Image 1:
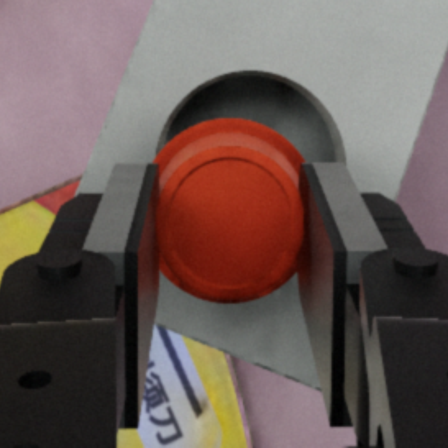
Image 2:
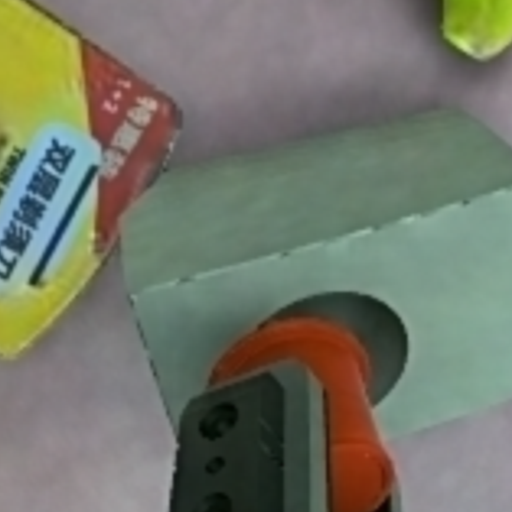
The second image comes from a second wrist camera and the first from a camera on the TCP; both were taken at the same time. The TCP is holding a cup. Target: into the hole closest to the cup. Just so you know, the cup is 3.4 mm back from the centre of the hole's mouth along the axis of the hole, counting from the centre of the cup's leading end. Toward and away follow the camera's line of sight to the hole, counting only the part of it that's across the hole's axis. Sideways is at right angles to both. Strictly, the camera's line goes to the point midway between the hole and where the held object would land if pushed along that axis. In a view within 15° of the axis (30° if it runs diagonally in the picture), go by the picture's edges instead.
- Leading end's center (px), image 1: (229, 208)
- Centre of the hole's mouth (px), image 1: (250, 166)
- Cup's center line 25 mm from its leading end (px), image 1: (229, 220)
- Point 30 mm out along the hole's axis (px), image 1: (254, 177)
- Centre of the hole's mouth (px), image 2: (323, 366)
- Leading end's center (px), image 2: (287, 384)
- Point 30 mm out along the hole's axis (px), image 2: (371, 476)
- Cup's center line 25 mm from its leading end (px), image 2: (325, 477)
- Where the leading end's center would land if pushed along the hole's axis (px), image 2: (283, 373)
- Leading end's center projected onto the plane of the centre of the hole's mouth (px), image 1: (229, 206)
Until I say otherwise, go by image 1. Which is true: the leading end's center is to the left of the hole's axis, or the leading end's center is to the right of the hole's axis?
Left
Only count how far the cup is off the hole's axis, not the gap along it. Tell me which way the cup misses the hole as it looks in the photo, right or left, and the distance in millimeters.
Left, 4 millimeters
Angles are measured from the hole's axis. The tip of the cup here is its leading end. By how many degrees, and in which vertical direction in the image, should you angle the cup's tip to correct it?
1.5° up
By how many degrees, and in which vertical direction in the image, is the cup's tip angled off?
1.5° down
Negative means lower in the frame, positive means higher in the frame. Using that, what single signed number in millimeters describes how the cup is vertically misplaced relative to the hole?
-7 mm
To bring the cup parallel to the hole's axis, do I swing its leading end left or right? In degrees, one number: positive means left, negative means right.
-0.4
